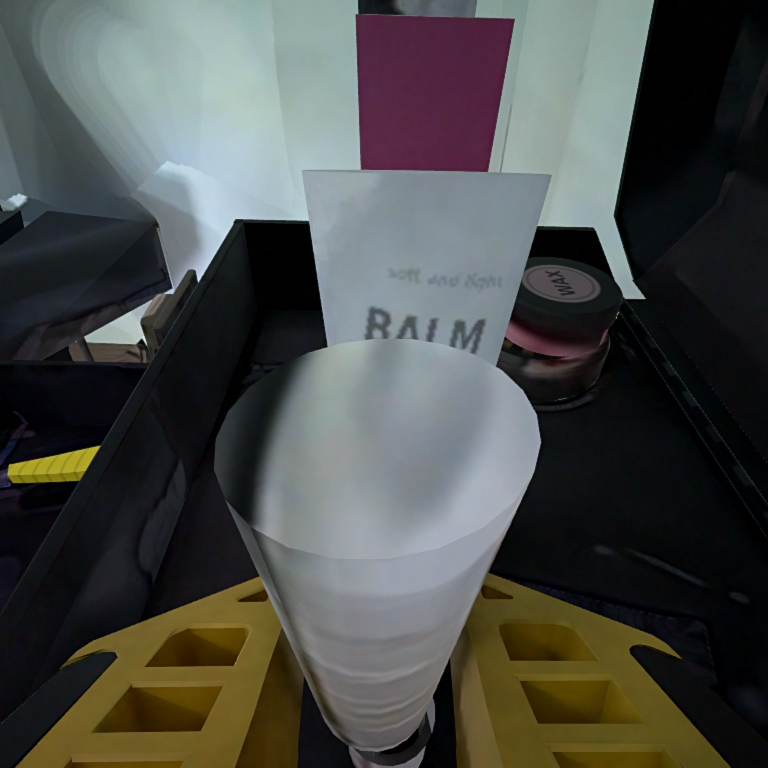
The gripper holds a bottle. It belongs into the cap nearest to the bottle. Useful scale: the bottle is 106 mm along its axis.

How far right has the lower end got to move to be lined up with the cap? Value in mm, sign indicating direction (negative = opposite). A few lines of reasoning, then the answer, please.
Lower end at (372,713), cap at (388,709)
Gap along the axis ≈ 3.0 mm
Pushed straight in, it lands at (372,717)
Its miss has a component of 15.6 px left
Scale that way ≈ 3.99 px/mm
Offset = 15.6 / 3.99 = 3.9 mm
=> +3.9

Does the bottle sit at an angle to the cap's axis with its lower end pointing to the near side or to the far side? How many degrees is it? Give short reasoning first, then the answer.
If it were straight, the bottle would be seen about 17° from end-on
It's seen about 13° from end-on
Its upper end leans 17 - 13 = 4° to the near side, so its lower end points to the far side
=> Far side, 4°

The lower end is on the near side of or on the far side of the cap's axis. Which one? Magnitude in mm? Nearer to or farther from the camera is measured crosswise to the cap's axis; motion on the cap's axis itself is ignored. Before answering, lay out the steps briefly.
Lower end at (372,713), cap at (388,709)
Gap along the axis ≈ 3.0 mm
Pushed straight in, it lands at (372,717)
Its miss has a component of 8.7 px to the near side
Scale that way ≈ 4.57 px/mm
Offset = 8.7 / 4.57 = 1.9 mm
=> Near side, 1.9 mm

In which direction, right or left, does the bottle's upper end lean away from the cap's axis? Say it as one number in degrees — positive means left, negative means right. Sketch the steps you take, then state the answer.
Lower end at (372,713)
50 mm back along its center line: (374,636)
If it were straight, that would be at (373,618)
The difference has a component of 1.9 px right
At about 5.58 px/mm, that's 1.9 / 5.58 = 0.3 mm
Its upper end leans asin(0.3 / 50) = 0° that way
=> 0
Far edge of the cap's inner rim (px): (389,669)
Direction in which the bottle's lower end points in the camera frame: [-0.02, 0.72, 0.69]
